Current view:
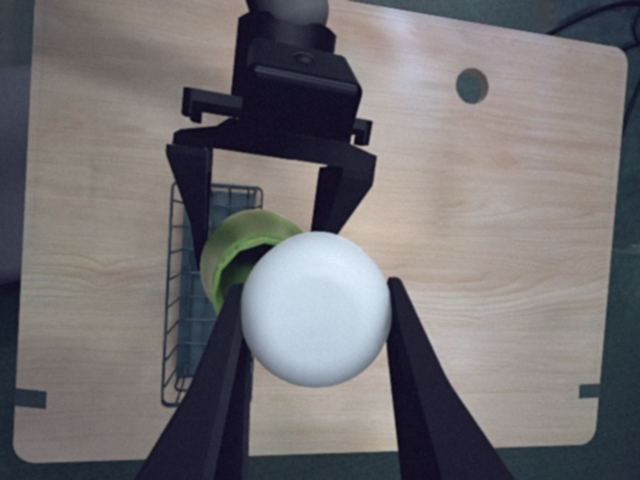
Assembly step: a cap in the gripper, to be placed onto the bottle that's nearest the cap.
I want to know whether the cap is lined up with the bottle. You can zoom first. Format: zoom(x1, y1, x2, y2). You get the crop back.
zoom(30, 120, 390, 480)
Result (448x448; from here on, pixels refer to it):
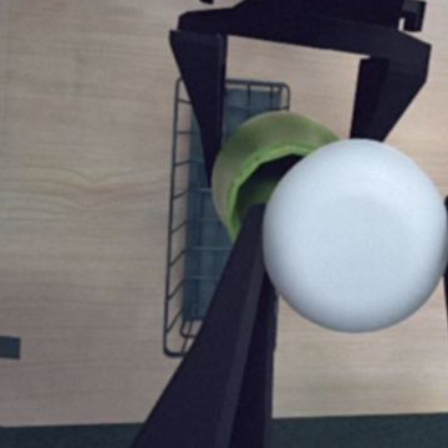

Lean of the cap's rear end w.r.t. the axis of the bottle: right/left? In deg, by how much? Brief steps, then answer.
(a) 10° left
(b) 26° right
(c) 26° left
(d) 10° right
Leading end at (356,220)
30 mm back along its center line: (356,251)
If it were straight, that would be at (381,245)
The difference has a component of 24.7 px left
At about 4.7 px/mm, that's 24.7 / 4.7 = 5.3 mm
Its rear end leans asin(5.3 / 30) = 10° that way, so its leading end points right
=> a

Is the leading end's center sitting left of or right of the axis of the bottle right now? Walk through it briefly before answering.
Leading end at (356,220), bottle at (295,216)
Gap along the axis ≈ 8.9 mm
Pushed straight on, it lands at (351,214)
Its miss has a component of 56.3 px right
Scale that way ≈ 3.56 px/mm
Offset = 56.3 / 3.56 = 15.8 mm
=> right

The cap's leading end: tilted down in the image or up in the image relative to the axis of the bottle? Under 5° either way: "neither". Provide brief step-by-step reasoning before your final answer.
Leading end at (356,220)
30 mm back along its center line: (356,251)
If it were straight, that would be at (381,245)
The difference has a component of 5.4 px down in the image
At about 4.75 px/mm, that's 5.4 / 4.75 = 1.1 mm
Its rear end leans asin(1.1 / 30) = 2° that way, so its leading end points up in the image
=> neither
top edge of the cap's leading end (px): (356,138)
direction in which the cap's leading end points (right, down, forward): [-0.01, -0.08, 1.00]
